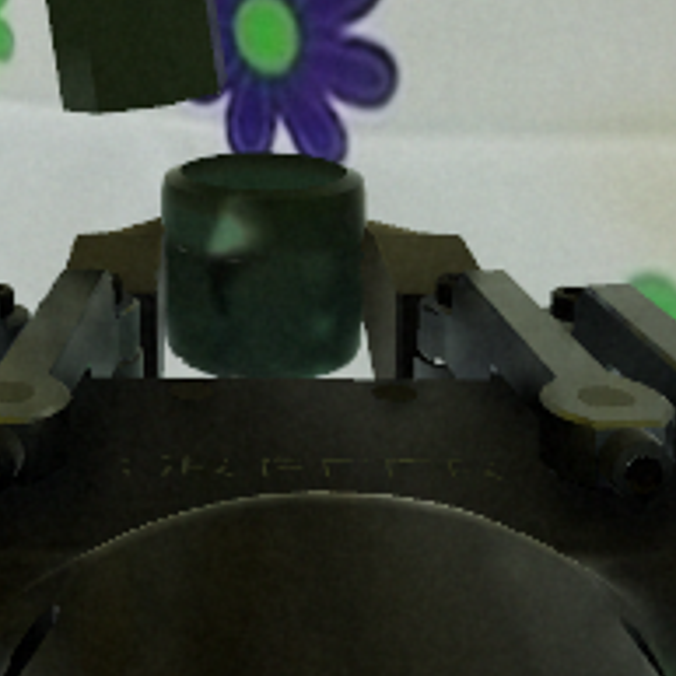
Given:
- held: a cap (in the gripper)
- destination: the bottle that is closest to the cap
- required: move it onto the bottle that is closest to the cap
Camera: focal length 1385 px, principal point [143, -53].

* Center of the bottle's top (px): [146, 95]
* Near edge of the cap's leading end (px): [270, 193]
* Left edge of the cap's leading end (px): [163, 170]
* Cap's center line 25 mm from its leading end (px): [263, 327]
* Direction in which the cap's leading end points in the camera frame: [-0.01, -1.00, -0.07]
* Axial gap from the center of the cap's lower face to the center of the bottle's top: 14 mm
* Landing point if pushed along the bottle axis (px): [249, 81]

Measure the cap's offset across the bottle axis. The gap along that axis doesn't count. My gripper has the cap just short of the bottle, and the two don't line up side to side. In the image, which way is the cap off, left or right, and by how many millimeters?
Right, 16 mm

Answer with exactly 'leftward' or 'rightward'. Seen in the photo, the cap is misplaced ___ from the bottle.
rightward

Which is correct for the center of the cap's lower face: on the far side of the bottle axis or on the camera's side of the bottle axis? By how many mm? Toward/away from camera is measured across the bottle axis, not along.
Hard to tell from this view: probably between 10 mm to the camera's side and 5 mm to the far side. I'd look again from closer, or from another side.

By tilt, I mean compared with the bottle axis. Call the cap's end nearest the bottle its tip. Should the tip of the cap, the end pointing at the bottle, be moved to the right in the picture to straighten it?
No

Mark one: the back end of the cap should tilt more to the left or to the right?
right
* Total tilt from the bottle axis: 8.2 degrees
